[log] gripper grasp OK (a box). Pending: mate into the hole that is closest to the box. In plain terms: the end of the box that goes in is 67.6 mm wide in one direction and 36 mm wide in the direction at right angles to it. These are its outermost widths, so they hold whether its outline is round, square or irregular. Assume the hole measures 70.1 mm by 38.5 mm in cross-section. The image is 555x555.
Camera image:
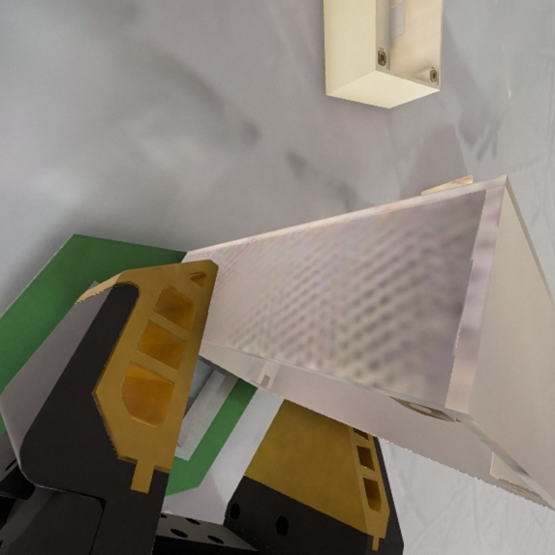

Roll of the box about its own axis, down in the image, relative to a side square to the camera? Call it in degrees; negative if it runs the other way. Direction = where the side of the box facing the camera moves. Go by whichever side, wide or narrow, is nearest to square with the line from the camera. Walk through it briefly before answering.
Across its leading end, its midline runs from (206, 358) to (241, 291)
Square to the camera, that would run from (215, 361) to (233, 287)
So it's rolled about 17° up in the image
=> -17
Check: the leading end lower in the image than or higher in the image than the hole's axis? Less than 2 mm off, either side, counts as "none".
Higher
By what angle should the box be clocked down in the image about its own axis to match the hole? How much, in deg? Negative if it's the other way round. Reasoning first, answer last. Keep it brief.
Across its leading end, its midline runs from (206, 358) to (241, 291)
Matched to the hole, that would run from (204, 357) to (242, 292)
So it's rolled about 3° down in the image
=> -3
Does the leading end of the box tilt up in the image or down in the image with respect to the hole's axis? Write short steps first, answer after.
Leading end at (224, 323)
50 mm back along its center line: (301, 341)
If it were straight, that would be at (296, 357)
The difference has a component of 14.4 px up in the image
At about 2.88 px/mm, that's 14.4 / 2.88 = 5.0 mm
Its back end leans asin(5.0 / 50) = 6° that way, so its leading end points down in the image
=> Down
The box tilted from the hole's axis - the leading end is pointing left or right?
Left
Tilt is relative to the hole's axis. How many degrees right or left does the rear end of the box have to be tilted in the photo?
3° left.
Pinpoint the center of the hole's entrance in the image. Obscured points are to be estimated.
(146, 381)
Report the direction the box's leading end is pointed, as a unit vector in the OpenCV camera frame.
[-0.57, -0.02, 0.82]
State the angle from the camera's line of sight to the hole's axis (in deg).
27°
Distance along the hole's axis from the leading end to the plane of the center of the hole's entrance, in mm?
5.3 mm
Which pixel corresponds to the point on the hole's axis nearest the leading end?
(149, 386)
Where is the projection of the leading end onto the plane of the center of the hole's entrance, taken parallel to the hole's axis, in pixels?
(219, 321)
